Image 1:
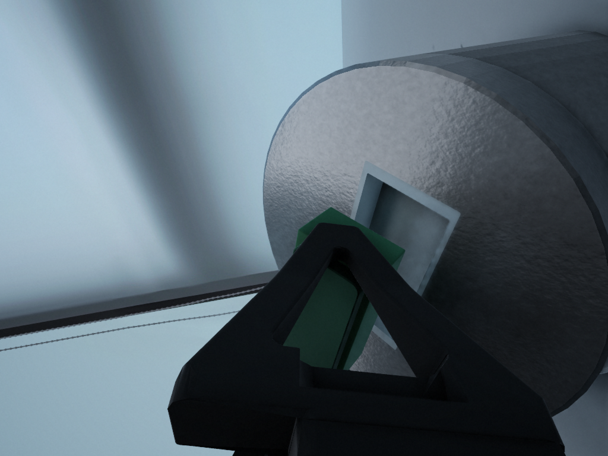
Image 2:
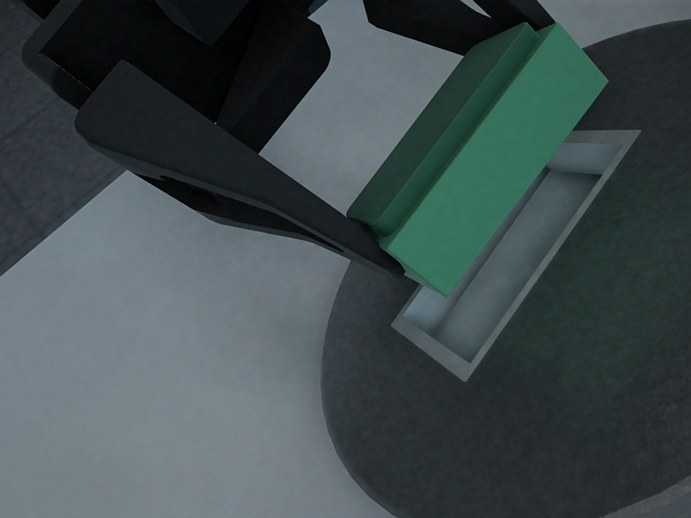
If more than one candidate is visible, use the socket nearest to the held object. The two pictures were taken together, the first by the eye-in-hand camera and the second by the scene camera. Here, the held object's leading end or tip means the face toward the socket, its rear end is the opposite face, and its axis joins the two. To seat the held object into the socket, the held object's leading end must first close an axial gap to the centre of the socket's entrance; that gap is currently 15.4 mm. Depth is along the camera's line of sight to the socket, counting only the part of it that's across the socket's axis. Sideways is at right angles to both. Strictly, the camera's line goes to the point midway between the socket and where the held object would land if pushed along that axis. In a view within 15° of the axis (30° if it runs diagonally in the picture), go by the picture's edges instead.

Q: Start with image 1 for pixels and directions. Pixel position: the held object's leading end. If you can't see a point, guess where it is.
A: (347,286)
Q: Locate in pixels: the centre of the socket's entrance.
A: (381,263)
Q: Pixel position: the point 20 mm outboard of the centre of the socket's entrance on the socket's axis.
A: (350,284)
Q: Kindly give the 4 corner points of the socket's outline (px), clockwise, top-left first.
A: (367,172), (449,220), (393,340), (334,292)
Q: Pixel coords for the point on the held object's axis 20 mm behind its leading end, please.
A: (317,315)
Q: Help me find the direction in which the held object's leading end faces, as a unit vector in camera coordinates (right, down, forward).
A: [0.62, -0.43, 0.66]
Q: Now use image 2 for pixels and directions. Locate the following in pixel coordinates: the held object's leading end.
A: (491,186)
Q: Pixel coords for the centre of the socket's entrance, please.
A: (501,239)
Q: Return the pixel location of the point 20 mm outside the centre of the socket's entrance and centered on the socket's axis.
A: (456,197)
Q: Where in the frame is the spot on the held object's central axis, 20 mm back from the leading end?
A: (439,136)
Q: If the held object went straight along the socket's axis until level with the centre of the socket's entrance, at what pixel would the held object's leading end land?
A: (525,220)
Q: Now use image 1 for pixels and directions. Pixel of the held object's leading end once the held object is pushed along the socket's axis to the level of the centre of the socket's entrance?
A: (370,270)
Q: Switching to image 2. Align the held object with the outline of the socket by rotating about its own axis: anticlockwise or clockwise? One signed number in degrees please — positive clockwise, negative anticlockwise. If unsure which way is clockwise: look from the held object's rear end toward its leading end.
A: -1.4
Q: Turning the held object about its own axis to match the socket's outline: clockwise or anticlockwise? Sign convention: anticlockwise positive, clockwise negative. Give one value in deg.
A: 1.4
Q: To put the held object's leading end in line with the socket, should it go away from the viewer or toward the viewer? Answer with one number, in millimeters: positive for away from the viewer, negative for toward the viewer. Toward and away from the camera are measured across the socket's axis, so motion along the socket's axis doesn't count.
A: 1.0
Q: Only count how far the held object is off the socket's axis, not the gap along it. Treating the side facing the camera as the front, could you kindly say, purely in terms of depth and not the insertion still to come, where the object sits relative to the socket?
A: In front of it
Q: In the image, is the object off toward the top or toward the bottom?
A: Top
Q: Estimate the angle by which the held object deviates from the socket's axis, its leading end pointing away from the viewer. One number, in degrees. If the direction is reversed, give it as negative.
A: -7.1
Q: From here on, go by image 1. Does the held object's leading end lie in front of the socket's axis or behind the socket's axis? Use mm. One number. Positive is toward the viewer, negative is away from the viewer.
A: -8.3
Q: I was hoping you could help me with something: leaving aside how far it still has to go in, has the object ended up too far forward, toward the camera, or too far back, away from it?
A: back
